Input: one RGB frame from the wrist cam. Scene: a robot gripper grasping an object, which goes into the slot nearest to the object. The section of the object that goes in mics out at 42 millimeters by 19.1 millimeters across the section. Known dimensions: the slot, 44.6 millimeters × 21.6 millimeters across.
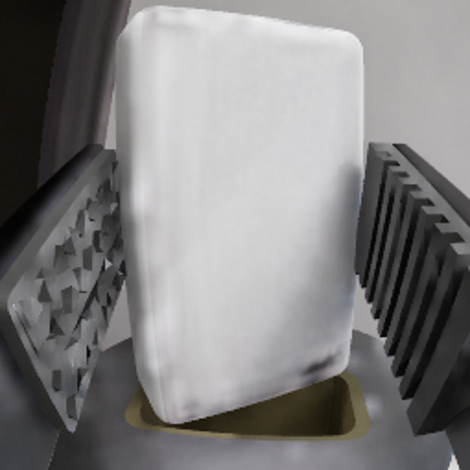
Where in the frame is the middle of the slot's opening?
(247, 401)
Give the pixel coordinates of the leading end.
(246, 383)
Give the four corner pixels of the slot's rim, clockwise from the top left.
(161, 367), (346, 373), (358, 434), (132, 422)
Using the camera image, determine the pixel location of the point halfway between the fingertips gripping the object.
(247, 207)
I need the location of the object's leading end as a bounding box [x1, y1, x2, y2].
[143, 342, 347, 434]
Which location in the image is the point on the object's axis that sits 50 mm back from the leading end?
(245, 135)
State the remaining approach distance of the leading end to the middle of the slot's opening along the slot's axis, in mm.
5 mm
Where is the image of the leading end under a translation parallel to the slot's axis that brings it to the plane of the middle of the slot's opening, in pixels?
(247, 403)
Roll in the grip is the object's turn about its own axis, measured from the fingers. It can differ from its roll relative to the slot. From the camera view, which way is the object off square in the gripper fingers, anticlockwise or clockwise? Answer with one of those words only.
anticlockwise
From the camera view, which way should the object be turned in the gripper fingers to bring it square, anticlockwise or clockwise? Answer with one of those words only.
clockwise
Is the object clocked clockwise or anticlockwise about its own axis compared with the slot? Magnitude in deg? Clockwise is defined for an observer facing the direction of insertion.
anticlockwise, 32.6 degrees
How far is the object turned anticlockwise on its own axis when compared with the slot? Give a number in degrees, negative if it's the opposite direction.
32.6
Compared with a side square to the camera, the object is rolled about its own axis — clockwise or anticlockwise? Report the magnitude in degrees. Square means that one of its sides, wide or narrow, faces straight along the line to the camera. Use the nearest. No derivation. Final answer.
anticlockwise, 26.5 degrees
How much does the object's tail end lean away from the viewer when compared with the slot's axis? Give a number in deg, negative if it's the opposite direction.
-0.5
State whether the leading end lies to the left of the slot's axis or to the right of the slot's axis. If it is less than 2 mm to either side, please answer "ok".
ok
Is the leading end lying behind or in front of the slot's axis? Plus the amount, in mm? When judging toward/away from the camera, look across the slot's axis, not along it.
in front, 1 mm
